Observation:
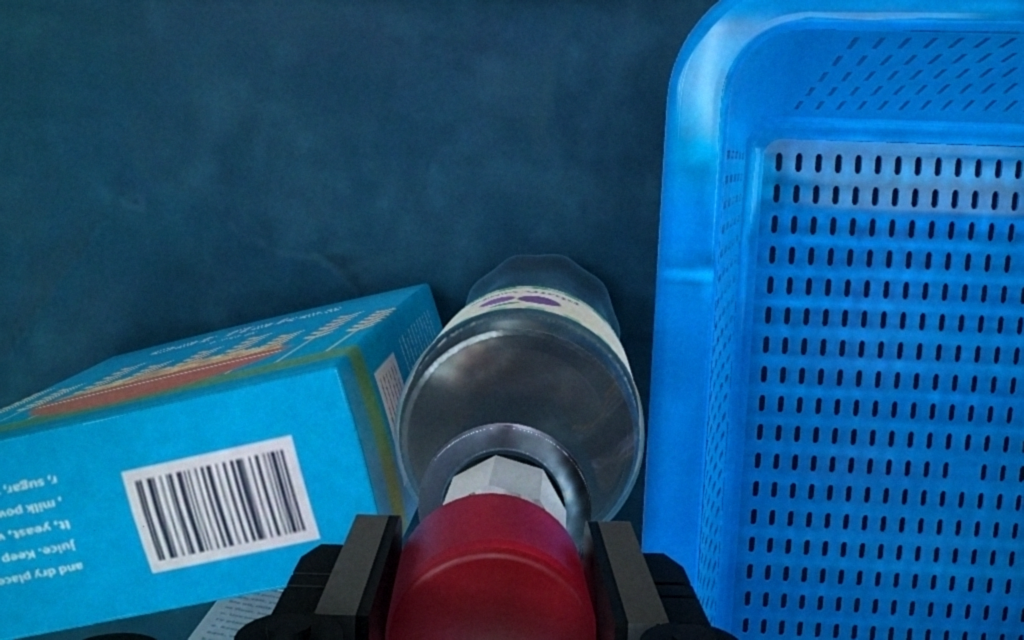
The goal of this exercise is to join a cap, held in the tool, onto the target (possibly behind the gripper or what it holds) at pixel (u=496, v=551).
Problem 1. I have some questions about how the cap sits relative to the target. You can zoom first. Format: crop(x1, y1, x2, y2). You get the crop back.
crop(340, 320, 660, 640)
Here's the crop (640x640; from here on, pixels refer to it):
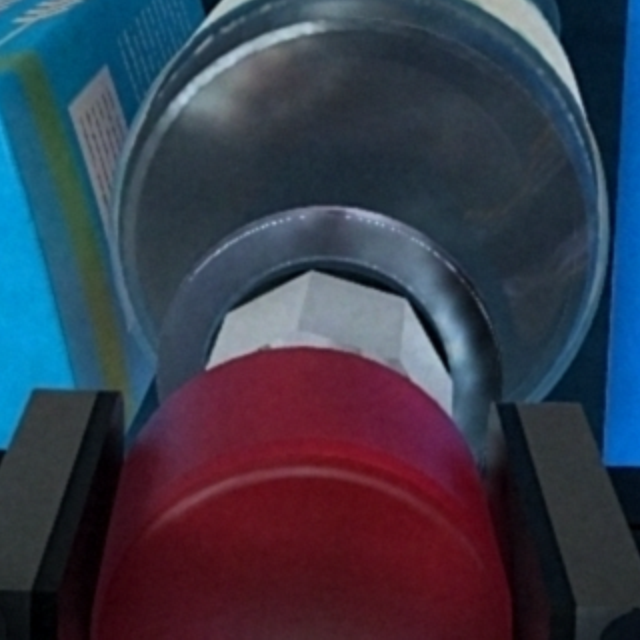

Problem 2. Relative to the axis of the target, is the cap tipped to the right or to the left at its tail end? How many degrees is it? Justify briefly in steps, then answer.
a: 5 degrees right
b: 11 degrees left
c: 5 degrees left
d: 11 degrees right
Leading end at [299, 525]
10 mm back along its center line: [301, 582]
If it were straight, that would be at [288, 582]
The difference has a component of 12.6 px to the right
At about 13.52 px/mm, that's 12.6 / 13.52 = 0.9 mm
Its tail end leans asin(0.9 / 10) = 5° that way, so its leading end points to the left
=> a

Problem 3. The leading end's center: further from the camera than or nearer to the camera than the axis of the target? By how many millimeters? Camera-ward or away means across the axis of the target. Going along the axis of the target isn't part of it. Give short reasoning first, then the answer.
Leading end at [299, 525], target at [312, 462]
Gap along the axis ≈ 17.5 mm
Pushed straight on, it lands at [316, 441]
Its miss has a component of 21.5 px nearer to the camera
Scale that way ≈ 10.8 px/mm
Offset = 21.5 / 10.8 = 2.0 mm
=> Nearer, 2.0 mm
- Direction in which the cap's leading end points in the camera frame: [-0.03, -0.16, 0.99]
